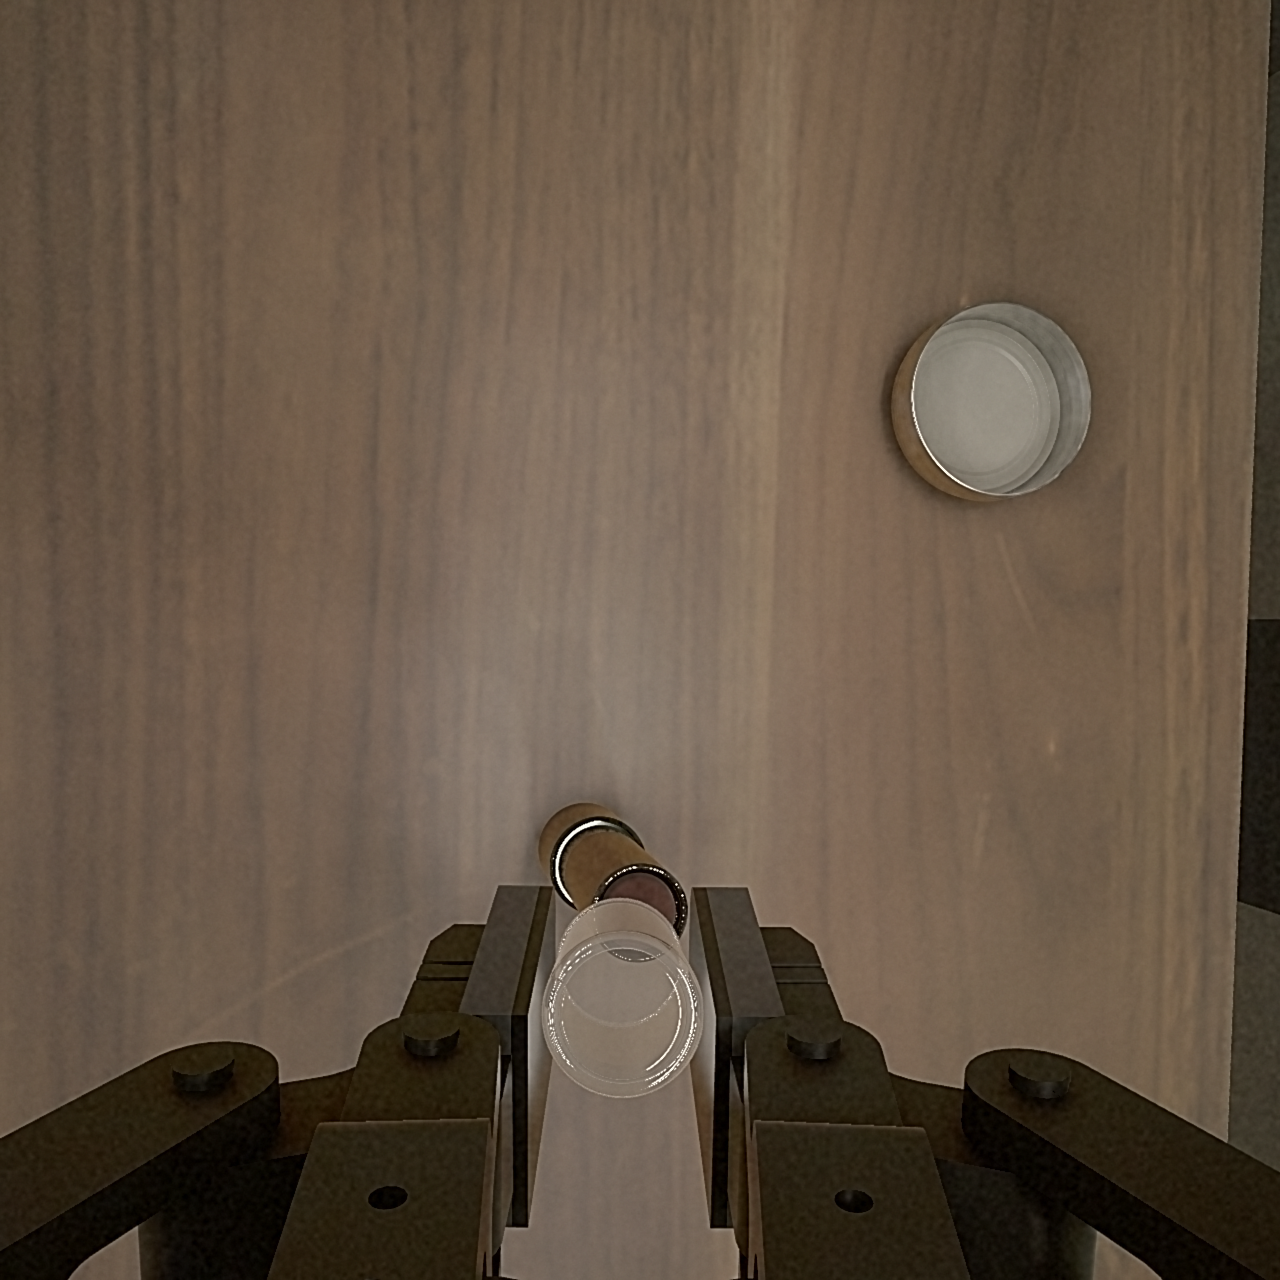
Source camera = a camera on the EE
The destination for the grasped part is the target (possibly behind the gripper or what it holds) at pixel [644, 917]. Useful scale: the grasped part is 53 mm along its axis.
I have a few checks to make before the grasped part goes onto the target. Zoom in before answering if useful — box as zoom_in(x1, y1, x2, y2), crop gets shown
zoom_in(470, 810, 730, 1070)
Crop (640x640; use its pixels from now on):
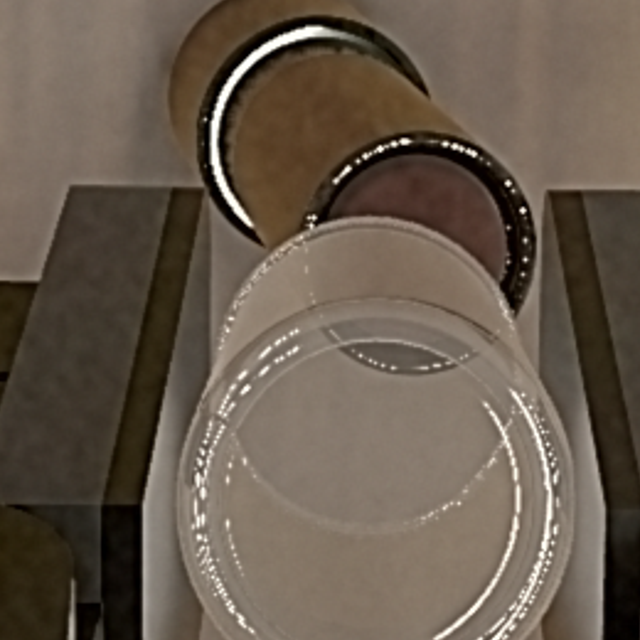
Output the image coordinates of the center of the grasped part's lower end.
(368, 371)
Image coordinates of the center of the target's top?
(428, 265)
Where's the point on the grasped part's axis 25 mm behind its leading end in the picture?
(371, 423)
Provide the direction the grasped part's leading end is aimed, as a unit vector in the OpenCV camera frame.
[-0.02, 0.14, 0.99]
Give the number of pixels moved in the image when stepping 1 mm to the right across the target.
16.3
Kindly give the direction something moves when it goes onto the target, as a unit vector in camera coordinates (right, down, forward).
[-0.19, -0.01, 0.98]
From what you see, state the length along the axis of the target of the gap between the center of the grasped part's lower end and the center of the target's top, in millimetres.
2.4
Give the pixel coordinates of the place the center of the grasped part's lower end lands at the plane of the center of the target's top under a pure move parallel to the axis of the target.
(362, 361)
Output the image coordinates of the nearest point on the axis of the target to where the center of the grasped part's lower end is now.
(436, 274)
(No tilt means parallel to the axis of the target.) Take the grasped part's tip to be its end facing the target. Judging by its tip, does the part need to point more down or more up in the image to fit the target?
up
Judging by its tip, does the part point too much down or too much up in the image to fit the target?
down
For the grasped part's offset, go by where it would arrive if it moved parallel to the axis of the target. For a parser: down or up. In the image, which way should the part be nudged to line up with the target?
up
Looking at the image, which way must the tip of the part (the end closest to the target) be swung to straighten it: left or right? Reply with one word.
left
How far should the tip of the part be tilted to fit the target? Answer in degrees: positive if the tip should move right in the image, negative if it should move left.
-10°
